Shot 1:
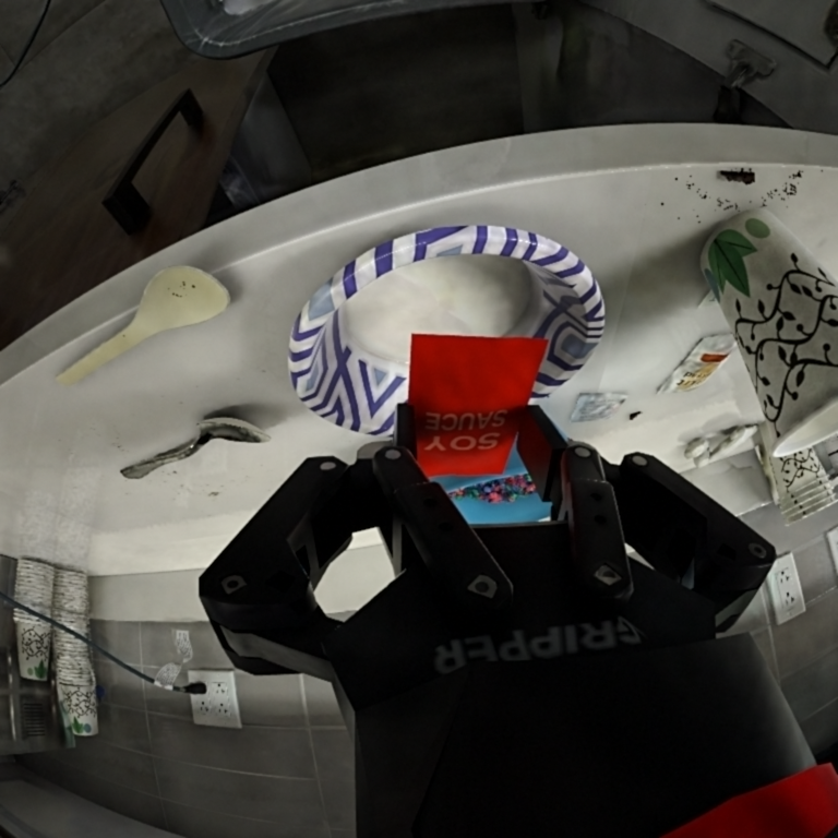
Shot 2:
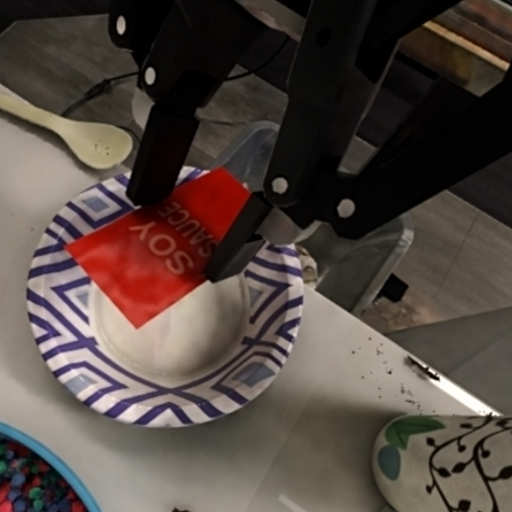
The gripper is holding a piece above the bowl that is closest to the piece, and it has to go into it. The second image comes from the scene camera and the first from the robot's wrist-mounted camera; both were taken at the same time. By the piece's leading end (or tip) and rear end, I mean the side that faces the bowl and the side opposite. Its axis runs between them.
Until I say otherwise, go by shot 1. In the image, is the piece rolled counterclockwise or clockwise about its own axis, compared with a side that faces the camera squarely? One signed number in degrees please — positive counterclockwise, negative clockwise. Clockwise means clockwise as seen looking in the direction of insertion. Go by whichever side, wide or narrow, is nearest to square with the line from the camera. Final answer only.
-12.8
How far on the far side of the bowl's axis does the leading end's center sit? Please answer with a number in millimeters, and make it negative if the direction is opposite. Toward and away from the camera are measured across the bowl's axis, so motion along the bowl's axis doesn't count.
-11.7
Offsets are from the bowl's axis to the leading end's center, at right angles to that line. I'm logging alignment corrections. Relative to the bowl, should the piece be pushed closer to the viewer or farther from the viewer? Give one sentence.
It should be pushed farther from the viewer.
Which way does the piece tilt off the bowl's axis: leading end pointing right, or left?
Right
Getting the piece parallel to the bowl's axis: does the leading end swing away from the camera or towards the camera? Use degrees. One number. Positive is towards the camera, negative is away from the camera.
12.1
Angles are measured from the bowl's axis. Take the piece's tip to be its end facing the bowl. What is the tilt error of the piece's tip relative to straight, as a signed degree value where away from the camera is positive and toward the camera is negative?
+12.1°
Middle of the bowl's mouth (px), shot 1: [453, 363]
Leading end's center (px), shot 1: [465, 417]
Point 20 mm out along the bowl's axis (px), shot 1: [462, 401]
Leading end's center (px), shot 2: [183, 237]
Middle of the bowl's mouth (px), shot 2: [170, 282]
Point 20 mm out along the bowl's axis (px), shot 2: [168, 269]
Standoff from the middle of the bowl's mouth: 34.2 mm
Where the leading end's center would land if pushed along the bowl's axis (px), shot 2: [182, 266]
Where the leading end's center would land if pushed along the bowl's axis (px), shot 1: [450, 349]
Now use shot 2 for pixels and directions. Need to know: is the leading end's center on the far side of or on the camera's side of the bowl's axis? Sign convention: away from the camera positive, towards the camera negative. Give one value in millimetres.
9.3
